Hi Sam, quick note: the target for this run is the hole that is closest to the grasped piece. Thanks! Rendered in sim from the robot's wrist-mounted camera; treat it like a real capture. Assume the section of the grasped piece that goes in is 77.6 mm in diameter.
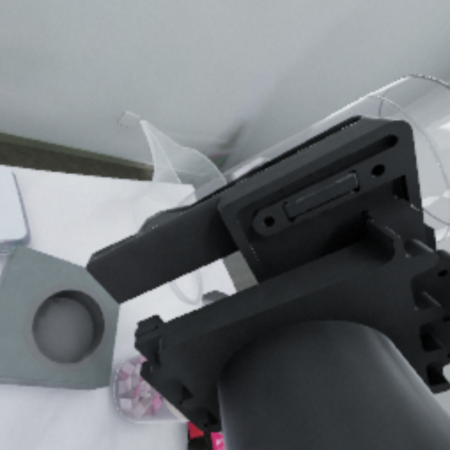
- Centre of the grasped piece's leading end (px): [177, 263]
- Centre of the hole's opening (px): [71, 324]
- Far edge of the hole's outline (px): [100, 307]
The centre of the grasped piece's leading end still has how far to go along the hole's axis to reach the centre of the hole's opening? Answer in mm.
Hard to tell at this size: roughly 162 to 196 mm. A closer look would help.
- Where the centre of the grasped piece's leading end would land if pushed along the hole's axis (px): [71, 325]
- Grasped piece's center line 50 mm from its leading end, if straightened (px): [232, 231]
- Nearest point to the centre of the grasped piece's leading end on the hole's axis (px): [177, 262]
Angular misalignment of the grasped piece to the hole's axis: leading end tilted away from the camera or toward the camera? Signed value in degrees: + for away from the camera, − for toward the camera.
-19
